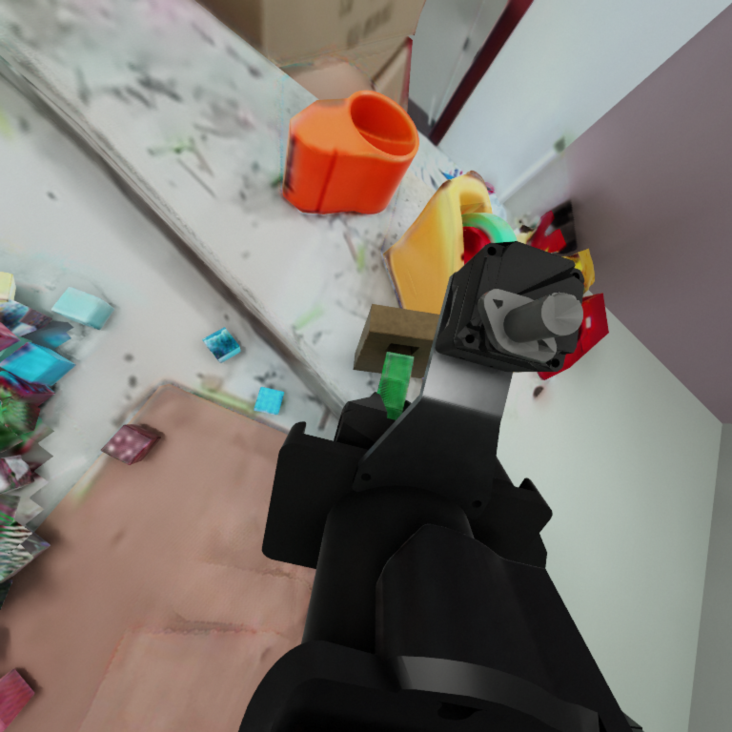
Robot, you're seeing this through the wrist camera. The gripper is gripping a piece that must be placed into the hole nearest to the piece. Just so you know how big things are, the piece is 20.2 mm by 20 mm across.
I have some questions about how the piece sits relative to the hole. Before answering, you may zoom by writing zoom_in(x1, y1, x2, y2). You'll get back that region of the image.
zoom_in(340, 320, 450, 430)
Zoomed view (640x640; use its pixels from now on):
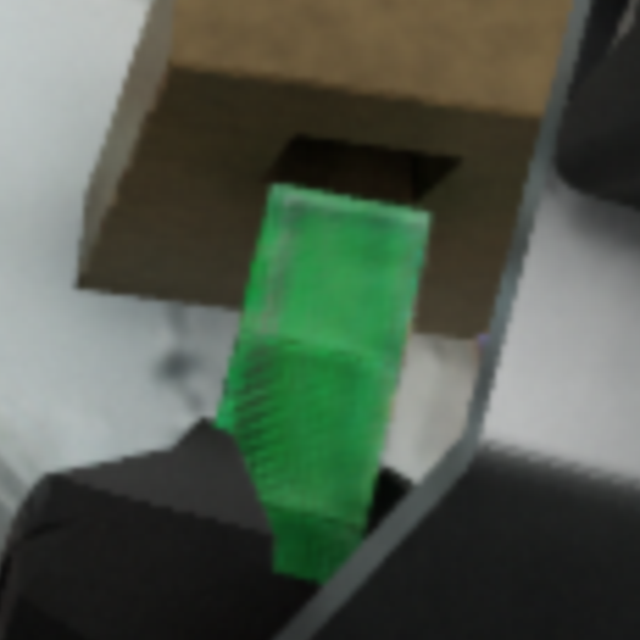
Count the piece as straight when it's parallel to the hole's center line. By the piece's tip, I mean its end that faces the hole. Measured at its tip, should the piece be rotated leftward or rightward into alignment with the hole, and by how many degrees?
Leftward, 8°
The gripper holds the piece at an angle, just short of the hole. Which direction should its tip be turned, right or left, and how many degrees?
Left, 8 degrees
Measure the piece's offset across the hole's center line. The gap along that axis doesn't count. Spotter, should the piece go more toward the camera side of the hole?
Yes
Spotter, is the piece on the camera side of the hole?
No
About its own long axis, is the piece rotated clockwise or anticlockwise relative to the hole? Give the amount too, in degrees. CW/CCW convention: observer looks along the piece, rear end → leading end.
16° anticlockwise
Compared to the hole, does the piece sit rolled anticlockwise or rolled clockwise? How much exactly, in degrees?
16° anticlockwise
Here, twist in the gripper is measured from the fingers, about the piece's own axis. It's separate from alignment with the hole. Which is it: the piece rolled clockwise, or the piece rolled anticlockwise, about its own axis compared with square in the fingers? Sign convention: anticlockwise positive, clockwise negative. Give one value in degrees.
16
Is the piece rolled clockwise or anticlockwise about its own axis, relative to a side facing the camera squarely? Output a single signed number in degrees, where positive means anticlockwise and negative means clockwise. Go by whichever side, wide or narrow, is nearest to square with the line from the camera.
5
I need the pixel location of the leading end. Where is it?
[352, 219]
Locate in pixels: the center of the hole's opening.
[358, 171]
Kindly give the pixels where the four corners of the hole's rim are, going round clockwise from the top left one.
[294, 134], [467, 158], [414, 204], [258, 182]
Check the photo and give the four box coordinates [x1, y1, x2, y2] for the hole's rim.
[258, 134, 467, 204]
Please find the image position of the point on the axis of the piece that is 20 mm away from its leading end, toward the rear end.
[319, 366]
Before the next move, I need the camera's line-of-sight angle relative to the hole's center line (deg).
72
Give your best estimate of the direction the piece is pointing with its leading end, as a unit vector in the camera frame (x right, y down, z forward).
[0.24, -0.94, 0.23]
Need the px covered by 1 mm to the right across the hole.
8.0
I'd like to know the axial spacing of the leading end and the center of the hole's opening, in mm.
3.8
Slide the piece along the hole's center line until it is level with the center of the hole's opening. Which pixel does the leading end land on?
[354, 191]
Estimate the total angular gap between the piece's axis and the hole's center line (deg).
8
